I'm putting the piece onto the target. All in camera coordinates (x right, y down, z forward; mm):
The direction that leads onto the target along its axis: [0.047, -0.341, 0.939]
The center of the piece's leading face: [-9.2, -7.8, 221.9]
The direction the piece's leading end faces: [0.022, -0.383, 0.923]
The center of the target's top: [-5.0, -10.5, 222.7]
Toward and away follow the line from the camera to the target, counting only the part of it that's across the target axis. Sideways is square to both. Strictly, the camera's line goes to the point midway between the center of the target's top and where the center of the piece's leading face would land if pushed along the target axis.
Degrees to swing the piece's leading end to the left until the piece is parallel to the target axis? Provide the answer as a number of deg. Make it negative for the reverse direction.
-2.0
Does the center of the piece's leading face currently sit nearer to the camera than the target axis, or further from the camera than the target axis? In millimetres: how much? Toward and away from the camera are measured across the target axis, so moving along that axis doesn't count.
further, 3.2 mm
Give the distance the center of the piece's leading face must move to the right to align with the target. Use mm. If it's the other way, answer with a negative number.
3.4
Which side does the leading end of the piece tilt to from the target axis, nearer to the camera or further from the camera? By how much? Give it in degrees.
nearer, 2.1°
